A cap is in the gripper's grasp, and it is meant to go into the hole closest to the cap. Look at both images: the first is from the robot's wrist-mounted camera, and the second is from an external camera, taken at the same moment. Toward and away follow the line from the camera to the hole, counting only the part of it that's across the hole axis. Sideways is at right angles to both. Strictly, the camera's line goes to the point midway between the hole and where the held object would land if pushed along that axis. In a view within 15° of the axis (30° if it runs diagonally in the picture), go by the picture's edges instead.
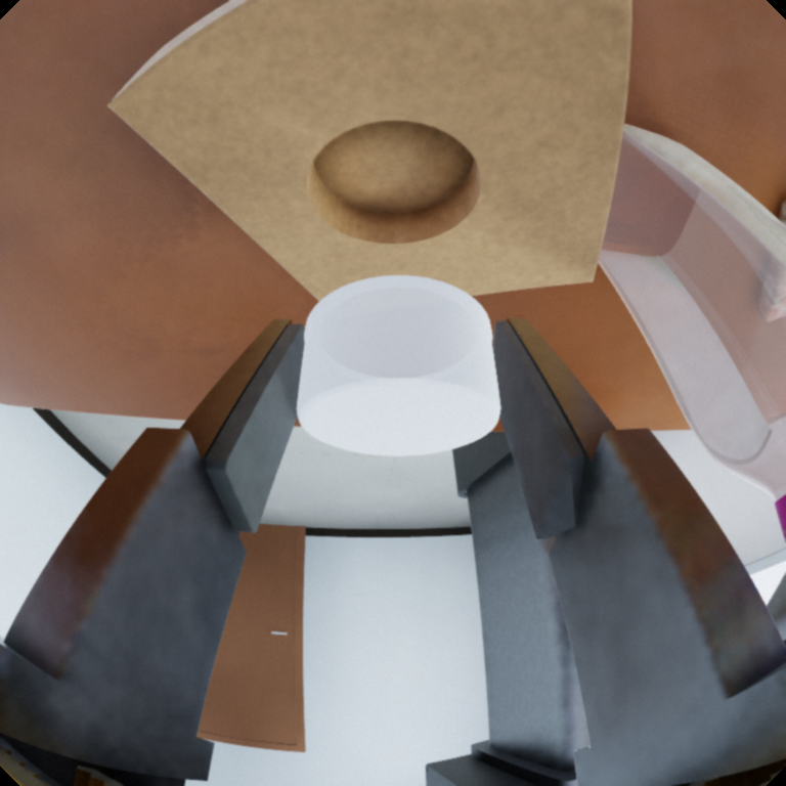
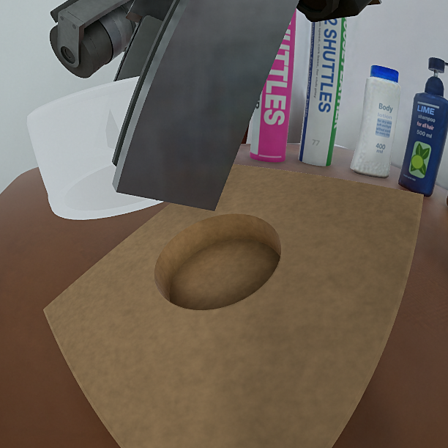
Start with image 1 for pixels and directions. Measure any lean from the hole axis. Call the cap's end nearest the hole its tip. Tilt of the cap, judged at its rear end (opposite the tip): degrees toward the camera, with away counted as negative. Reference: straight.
11°

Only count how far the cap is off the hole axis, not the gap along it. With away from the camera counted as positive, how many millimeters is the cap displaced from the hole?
11.5 mm
